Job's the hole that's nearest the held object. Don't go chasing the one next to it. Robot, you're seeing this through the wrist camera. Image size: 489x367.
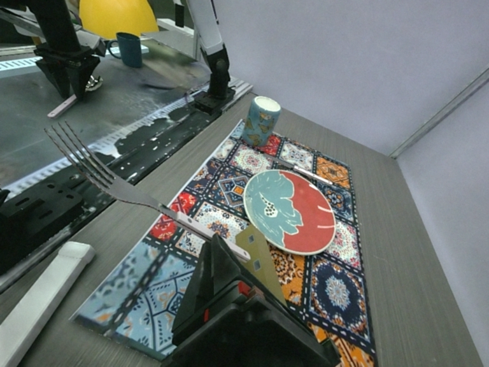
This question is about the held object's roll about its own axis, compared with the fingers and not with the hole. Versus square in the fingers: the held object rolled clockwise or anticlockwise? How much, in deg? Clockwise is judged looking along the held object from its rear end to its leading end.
Can't tell exactly from this view: somewhere between 33 degrees clockwise and 2 degrees anticlockwise. A closer look or another angle would help.

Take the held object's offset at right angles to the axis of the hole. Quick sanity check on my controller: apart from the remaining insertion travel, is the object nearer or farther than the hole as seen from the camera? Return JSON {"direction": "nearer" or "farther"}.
{"direction": "farther"}

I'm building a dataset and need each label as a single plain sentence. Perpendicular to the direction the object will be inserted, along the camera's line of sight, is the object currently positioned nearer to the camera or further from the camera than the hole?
It is positioned further from the camera.

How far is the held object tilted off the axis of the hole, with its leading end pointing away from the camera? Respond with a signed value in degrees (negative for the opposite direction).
8

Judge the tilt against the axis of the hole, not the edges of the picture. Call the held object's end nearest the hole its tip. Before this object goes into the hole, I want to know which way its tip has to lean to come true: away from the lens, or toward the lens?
Toward the lens

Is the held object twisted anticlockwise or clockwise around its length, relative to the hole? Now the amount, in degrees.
Unclear from this view: probably between 20 degrees clockwise and 15 degrees anticlockwise. I'd look again from closer, or from another side.

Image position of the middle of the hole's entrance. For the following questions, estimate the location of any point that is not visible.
(257, 265)

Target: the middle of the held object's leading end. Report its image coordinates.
(247, 258)

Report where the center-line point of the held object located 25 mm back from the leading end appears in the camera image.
(236, 251)

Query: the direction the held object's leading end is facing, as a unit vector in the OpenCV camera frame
[0.59, 0.57, 0.57]

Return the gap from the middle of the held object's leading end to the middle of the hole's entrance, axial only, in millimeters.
14.1

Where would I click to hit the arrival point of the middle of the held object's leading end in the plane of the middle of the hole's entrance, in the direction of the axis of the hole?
(254, 263)
